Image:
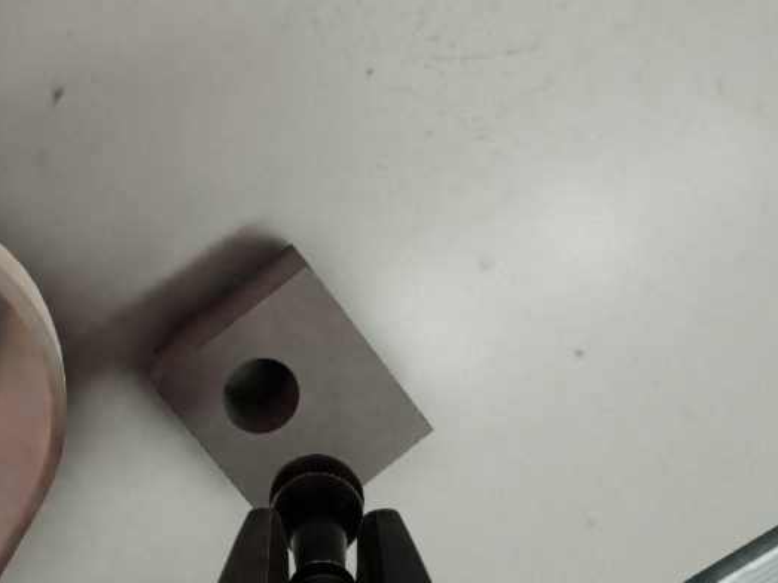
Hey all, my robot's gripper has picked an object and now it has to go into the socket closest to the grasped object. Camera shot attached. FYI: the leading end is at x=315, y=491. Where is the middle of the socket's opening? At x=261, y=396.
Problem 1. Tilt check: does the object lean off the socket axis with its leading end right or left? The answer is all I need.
Right
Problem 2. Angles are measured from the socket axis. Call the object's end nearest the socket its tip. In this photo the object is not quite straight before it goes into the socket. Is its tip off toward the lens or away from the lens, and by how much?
Toward the lens, 8°
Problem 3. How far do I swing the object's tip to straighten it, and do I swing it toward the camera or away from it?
8°, away from the camera
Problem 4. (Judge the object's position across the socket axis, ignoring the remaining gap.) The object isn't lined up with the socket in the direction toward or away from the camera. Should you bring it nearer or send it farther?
Nearer
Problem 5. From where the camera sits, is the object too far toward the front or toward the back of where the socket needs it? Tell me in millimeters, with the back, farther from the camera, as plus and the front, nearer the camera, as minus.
+3 mm
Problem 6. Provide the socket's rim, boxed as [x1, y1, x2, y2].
[222, 358, 299, 433]
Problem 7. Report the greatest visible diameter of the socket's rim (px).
78 px
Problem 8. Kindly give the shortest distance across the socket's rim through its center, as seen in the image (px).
74 px
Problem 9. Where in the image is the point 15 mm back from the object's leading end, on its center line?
x=321, y=578
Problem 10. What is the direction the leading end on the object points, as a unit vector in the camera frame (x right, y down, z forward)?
[0.00, -0.26, 0.97]
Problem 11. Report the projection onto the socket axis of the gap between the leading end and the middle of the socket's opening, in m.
0.030 m
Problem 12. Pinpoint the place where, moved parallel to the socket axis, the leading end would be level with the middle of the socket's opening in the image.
x=284, y=405
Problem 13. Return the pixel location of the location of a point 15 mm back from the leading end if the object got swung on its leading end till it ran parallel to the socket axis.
x=339, y=556
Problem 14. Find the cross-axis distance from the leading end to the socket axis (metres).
0.004 m
